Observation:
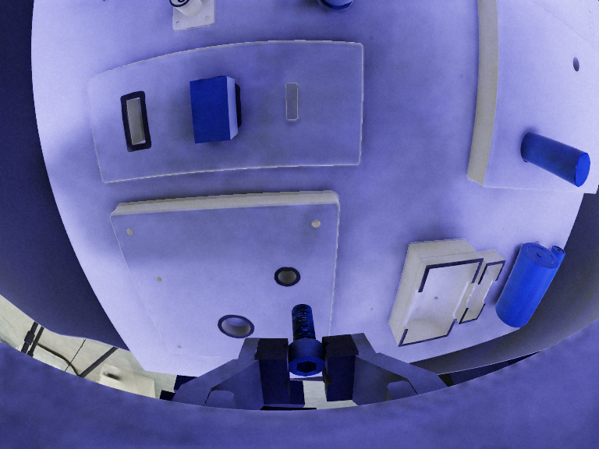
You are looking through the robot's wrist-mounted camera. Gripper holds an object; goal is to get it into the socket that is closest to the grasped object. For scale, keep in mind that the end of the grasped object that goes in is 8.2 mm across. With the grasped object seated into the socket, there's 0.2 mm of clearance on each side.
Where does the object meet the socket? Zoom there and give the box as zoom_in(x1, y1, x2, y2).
zoom_in(220, 240, 380, 400)
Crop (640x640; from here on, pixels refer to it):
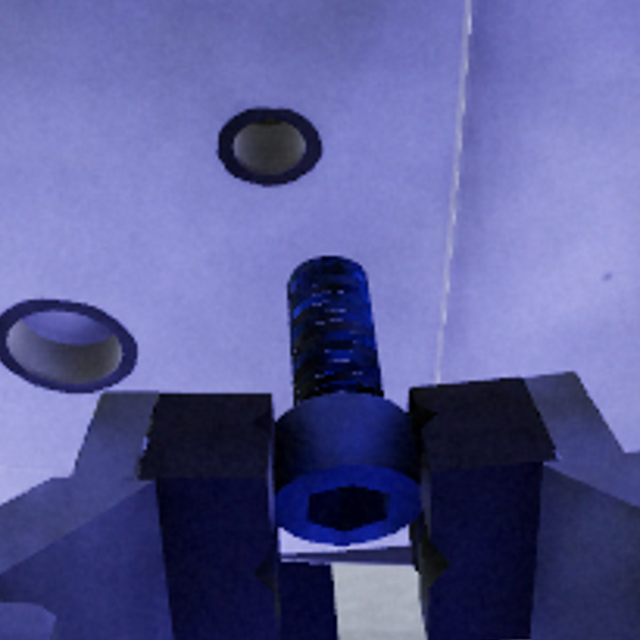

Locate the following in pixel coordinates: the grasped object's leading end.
[327, 280]

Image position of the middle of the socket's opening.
[269, 147]

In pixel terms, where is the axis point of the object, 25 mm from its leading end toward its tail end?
[343, 480]

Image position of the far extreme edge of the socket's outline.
[271, 174]

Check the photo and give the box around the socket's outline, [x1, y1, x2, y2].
[233, 119, 305, 174]

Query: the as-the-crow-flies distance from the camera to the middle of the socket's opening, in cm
13.1 cm

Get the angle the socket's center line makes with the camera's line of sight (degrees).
39 deg

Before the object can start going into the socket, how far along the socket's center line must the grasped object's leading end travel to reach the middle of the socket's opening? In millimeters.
26 mm

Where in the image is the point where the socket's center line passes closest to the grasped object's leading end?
[276, 306]

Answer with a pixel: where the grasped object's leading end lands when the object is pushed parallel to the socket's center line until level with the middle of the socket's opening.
[311, 123]

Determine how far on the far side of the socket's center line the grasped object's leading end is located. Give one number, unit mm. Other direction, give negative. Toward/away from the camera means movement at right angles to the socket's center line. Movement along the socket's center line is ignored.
-3

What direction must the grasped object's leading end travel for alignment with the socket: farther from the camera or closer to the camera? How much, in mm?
Farther, 3 mm

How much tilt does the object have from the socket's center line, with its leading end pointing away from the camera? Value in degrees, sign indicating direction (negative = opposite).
2

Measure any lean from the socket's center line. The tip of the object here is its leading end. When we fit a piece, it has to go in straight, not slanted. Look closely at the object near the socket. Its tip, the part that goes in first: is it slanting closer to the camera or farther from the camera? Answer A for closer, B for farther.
B

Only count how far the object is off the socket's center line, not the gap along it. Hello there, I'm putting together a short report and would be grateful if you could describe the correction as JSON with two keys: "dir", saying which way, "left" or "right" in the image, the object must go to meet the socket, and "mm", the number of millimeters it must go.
{"dir": "left", "mm": 5}

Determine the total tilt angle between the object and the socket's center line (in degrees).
2 deg
